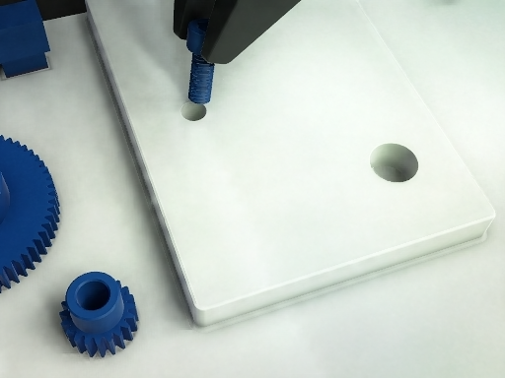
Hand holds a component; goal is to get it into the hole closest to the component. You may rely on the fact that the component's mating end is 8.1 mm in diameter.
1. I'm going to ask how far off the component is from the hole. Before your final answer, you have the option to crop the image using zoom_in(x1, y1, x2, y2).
zoom_in(140, 40, 240, 140)
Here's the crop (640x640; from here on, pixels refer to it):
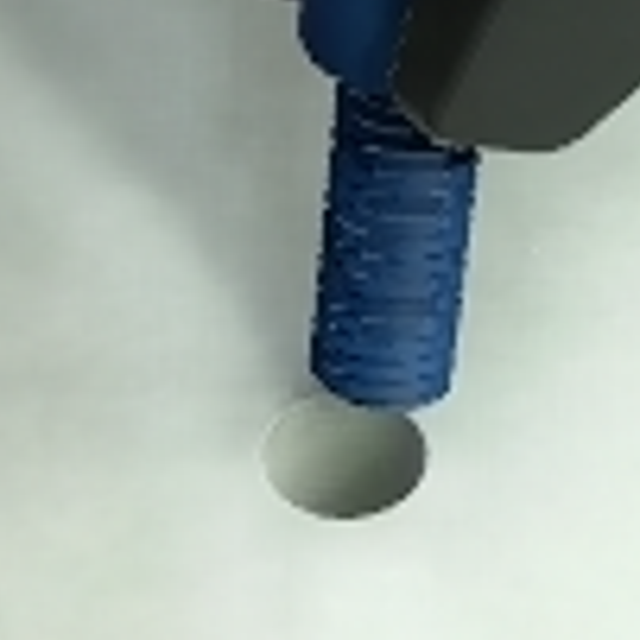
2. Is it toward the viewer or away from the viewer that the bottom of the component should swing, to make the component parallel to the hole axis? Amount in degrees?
16 degrees away
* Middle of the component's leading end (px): (379, 375)
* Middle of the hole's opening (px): (344, 454)
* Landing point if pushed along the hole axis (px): (380, 404)
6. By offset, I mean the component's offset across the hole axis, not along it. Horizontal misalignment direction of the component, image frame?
right
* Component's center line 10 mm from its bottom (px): (397, 219)
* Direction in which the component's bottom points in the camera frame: [-0.14, 0.77, 0.62]
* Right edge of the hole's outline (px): (425, 452)
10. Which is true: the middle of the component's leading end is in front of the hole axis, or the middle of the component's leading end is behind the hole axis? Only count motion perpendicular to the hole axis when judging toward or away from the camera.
Behind
